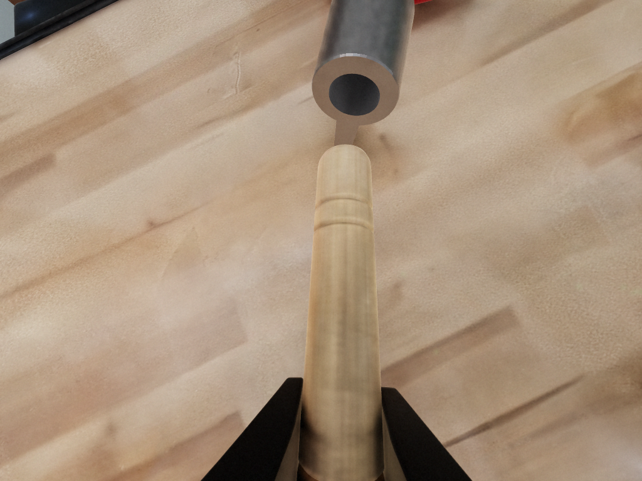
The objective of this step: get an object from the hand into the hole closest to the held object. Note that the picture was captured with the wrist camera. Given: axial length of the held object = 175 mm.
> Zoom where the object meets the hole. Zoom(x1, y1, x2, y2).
zoom(160, 0, 530, 370)
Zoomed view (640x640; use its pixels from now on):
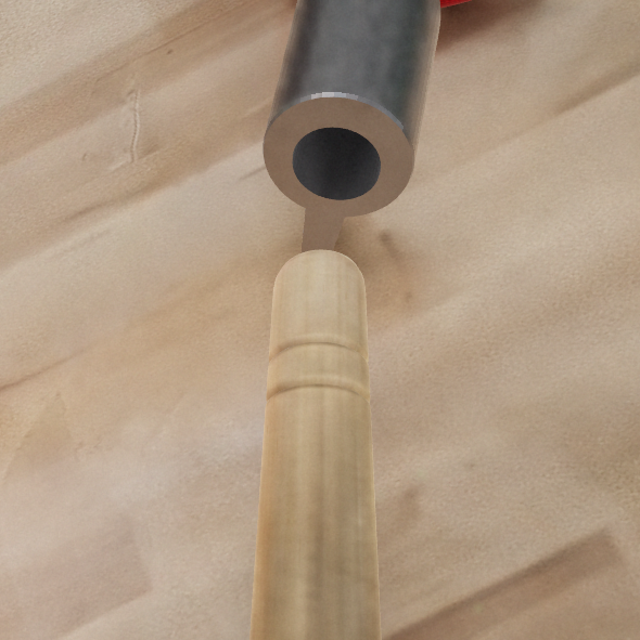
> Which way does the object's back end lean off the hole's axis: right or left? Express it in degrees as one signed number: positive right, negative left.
9
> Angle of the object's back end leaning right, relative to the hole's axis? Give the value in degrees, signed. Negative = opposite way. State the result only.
9
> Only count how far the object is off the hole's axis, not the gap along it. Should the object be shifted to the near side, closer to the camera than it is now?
No
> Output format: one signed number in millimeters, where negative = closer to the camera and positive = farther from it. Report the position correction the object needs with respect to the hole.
2.4
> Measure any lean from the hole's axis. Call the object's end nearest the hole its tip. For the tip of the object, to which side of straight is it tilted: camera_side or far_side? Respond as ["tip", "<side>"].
["tip", "far_side"]
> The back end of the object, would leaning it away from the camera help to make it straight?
Yes
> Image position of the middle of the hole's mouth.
[335, 167]
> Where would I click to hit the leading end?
[319, 273]
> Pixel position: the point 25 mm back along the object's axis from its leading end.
[317, 396]
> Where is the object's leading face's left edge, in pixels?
[279, 270]
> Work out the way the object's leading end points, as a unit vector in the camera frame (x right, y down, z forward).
[0.05, -0.93, 0.36]
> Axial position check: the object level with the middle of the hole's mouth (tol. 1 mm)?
no
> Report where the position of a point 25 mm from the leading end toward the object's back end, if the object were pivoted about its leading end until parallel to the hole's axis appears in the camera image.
[291, 403]
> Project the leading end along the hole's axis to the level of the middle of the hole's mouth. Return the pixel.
[343, 159]
